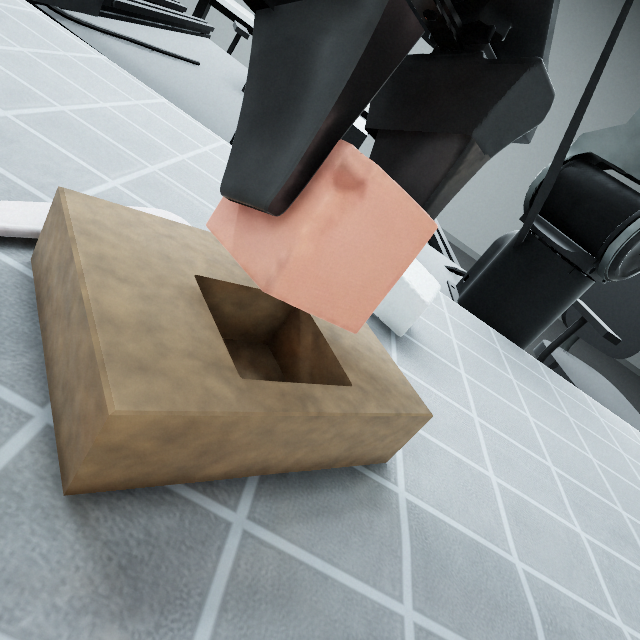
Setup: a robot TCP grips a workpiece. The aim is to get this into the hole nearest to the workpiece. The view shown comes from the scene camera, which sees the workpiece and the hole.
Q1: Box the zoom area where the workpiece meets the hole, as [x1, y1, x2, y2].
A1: [120, 140, 440, 460]
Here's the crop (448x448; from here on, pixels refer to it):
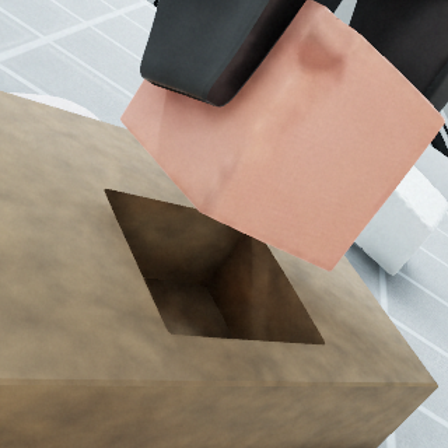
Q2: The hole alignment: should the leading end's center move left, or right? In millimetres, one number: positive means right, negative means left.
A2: +6.1
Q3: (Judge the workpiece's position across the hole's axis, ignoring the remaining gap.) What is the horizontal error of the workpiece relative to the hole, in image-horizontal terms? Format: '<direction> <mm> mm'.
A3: left 6.1 mm
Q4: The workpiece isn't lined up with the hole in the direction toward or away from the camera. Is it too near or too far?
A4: Too far
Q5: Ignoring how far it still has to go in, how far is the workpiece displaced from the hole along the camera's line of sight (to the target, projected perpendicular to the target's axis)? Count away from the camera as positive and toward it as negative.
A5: +0.9 mm
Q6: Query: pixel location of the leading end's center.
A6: (226, 198)
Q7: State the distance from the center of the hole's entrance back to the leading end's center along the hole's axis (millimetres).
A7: 12.7 mm
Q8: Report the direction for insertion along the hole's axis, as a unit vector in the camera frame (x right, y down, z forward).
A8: [-0.55, 0.72, 0.42]
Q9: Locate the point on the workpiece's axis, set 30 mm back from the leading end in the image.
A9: (321, 63)
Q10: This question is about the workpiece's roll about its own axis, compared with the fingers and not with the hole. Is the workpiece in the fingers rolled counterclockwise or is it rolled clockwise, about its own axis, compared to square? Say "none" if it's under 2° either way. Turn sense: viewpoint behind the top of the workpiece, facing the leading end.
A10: none
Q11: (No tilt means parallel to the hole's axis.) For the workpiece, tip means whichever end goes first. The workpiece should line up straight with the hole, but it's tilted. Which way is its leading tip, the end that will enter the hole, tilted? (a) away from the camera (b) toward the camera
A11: b
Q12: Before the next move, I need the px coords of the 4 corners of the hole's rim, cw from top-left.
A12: (102, 186), (251, 221), (330, 345), (168, 334)
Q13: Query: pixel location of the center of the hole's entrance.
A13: (218, 267)
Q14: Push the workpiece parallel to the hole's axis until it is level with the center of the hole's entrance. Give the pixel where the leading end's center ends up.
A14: (193, 247)
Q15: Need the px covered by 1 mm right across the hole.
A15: 5.1
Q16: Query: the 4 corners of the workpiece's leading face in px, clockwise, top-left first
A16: (115, 118), (245, 188), (335, 276), (198, 213)
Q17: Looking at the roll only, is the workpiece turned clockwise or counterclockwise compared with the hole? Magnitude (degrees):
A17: clockwise, 2°
